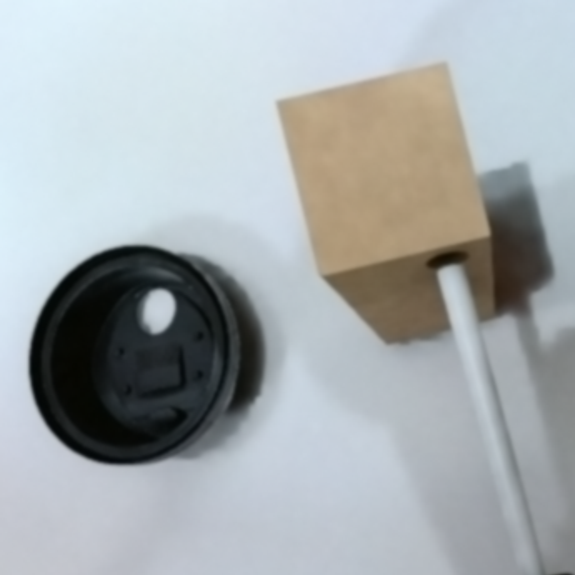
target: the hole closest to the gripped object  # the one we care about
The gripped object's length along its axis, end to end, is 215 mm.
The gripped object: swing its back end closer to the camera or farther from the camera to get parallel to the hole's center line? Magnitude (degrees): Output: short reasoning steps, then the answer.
If it were straight, the gripped object would be seen about 71° from end-on
It's seen about 72° from end-on
Its back end leans 72 - 71 = 1° farther from the camera, so its leading end points closer to the camera
Final answer: closer, 1°
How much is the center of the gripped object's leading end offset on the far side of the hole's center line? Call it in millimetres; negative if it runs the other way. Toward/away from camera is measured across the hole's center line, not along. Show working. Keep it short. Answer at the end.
Leading end at x=450, y=270, hole at x=447, y=260
Gap along the axis ≈ 1.8 mm
Pushed straight in, it lands at x=449, y=264
Its miss has a component of 3.9 px farther from the camera
Scale that way ≈ 1.26 px/mm
Offset = 3.9 / 1.26 = 3.1 mm
Final answer: 3.1
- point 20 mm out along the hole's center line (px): x=465, y=330
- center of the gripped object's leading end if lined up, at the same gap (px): x=449, y=266
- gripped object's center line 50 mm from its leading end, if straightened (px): x=494, y=443
